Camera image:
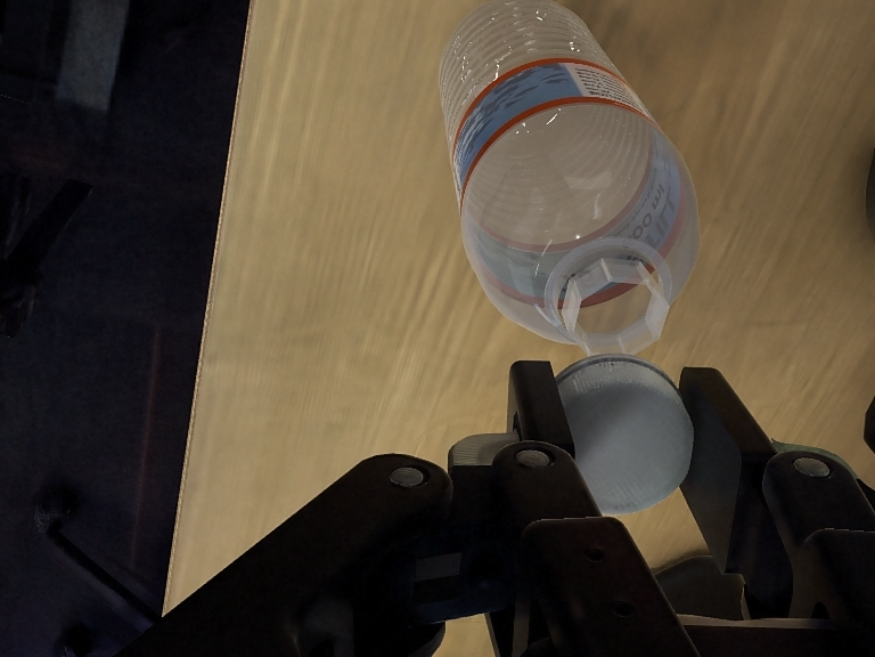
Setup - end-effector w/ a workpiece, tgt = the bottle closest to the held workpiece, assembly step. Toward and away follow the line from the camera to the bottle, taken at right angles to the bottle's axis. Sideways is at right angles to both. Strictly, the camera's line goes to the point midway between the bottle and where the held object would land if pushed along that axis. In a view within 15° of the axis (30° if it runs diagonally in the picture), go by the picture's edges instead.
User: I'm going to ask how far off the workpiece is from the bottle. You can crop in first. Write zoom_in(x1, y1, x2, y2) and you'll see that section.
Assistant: zoom_in(430, 220, 730, 520)
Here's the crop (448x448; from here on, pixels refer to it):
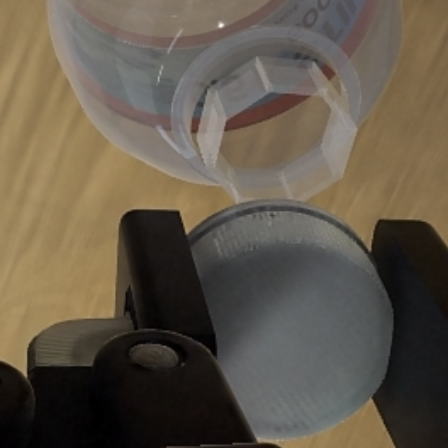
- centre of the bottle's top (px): (281, 148)
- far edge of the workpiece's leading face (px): (303, 391)
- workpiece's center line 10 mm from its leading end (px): (280, 336)
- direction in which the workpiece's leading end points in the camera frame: [0.02, -0.34, 0.94]
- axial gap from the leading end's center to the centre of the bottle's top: 36.2 mm
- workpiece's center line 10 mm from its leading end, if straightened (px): (284, 352)
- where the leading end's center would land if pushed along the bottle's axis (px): (216, 150)
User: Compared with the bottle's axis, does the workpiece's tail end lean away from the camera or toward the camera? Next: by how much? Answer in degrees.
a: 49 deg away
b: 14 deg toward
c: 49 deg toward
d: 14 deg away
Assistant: b
